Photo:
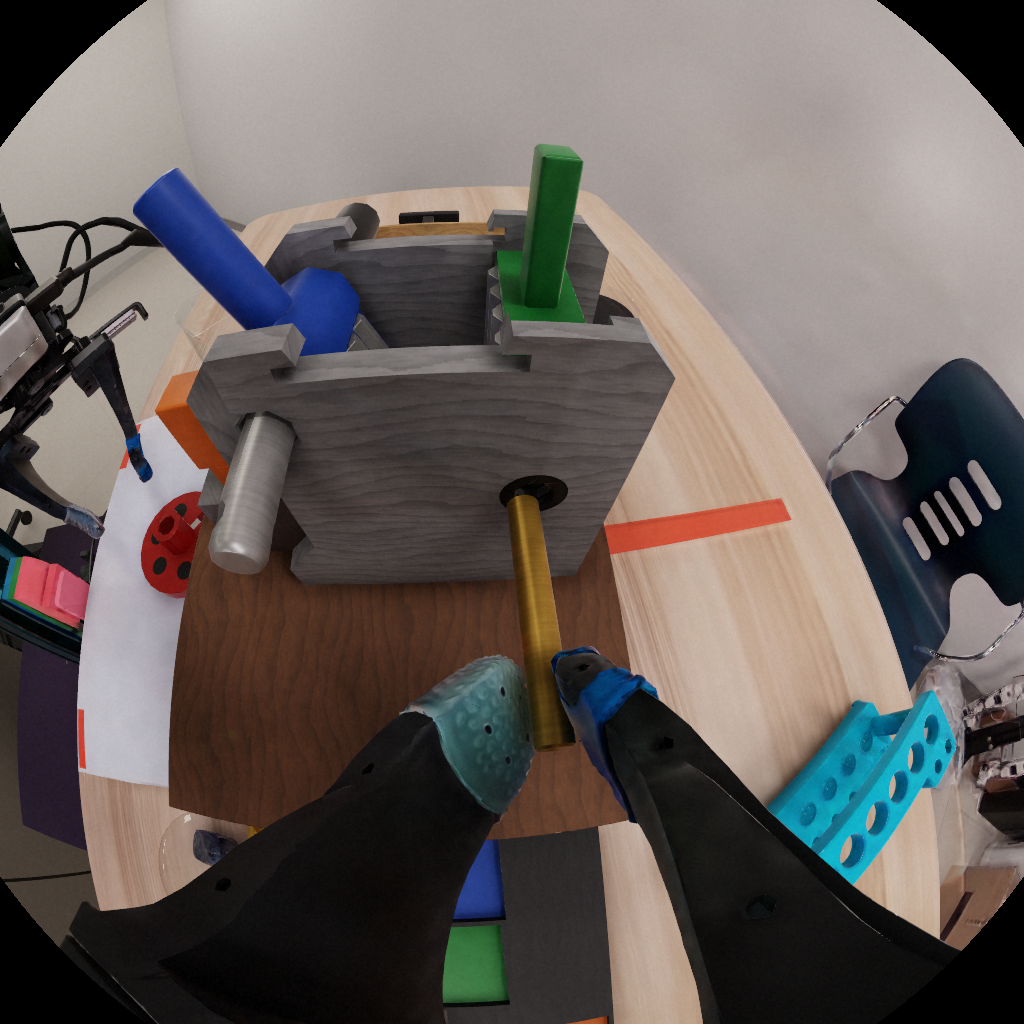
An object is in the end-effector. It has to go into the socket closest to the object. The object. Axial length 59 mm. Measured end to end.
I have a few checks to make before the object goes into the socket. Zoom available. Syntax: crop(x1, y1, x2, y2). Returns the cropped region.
crop(440, 450, 620, 630)
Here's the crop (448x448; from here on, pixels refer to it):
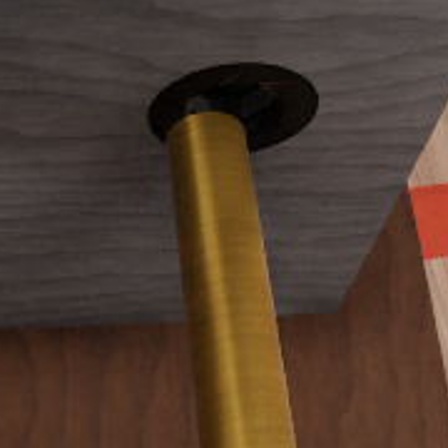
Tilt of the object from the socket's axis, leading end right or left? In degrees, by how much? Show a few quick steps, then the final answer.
Leading end at x=204, y=133
30 mm back along its center line: x=242, y=404
If it were straight, that would be at x=230, y=421
The difference has a component of 13.9 px right
At about 11.43 px/mm, that's 13.9 / 11.43 = 1.2 mm
Its tail end leans asin(1.2 / 30) = 2° that way, so its leading end points left
Final answer: left, 2°
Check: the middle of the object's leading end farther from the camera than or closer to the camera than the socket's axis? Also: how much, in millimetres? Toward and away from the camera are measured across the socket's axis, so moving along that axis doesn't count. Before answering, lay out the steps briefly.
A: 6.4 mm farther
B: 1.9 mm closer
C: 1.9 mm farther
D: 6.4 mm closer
Leading end at x=204, y=133, socket at x=234, y=110
Gap along the axis ≈ 3.4 mm
Pushed straight in, it lands at x=202, y=104
Its miss has a component of 9.5 px closer to the camera
Scale that way ≈ 5.11 px/mm
Offset = 9.5 / 5.11 = 1.9 mm
Final answer: B
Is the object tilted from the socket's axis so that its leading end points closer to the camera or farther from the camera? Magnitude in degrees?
farther, 8°
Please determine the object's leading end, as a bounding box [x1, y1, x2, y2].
[165, 107, 244, 157]
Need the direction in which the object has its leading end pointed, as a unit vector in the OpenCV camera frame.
[-0.09, -0.79, 0.61]
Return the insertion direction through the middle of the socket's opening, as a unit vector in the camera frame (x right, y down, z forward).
[-0.06, -0.87, 0.49]
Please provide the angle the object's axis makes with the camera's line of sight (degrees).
51°
